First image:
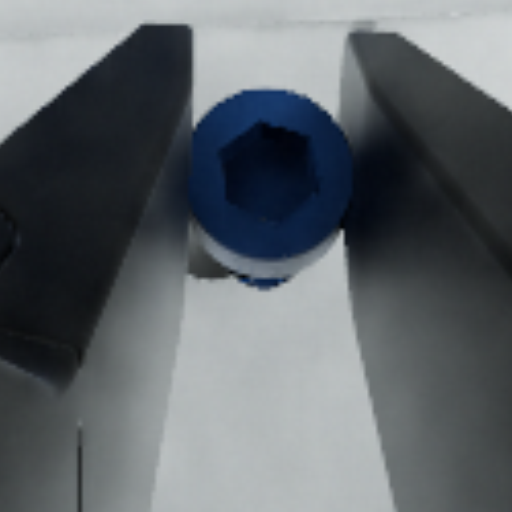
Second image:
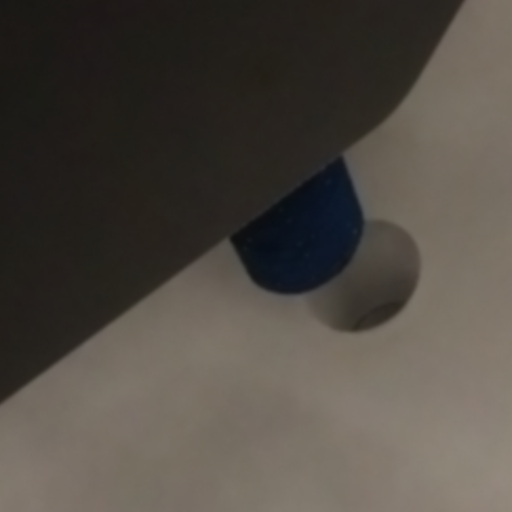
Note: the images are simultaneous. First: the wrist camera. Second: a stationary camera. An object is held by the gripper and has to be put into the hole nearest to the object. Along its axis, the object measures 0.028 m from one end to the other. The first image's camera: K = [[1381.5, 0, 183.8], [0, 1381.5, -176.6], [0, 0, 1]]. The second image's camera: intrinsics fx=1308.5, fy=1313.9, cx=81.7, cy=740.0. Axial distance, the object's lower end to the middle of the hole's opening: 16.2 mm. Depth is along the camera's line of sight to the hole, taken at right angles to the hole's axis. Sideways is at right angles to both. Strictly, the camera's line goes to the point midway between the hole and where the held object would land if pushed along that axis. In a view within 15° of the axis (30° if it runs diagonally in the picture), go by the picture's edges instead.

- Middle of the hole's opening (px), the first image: [209, 234]
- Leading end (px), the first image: [262, 242]
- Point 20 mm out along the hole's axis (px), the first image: [211, 199]
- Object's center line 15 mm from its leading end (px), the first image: [265, 208]
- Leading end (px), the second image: [302, 237]
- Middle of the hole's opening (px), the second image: [360, 274]
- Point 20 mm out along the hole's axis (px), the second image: [291, 123]
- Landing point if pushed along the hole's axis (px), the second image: [356, 344]
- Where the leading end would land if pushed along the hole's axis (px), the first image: [255, 267]

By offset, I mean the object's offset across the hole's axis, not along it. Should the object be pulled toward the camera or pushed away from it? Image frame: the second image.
pushed

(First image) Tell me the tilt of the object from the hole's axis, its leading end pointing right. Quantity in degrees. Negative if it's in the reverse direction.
1

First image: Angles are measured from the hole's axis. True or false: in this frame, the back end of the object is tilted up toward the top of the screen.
True

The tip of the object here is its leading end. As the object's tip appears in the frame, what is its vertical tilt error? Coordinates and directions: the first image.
Tip tilted down
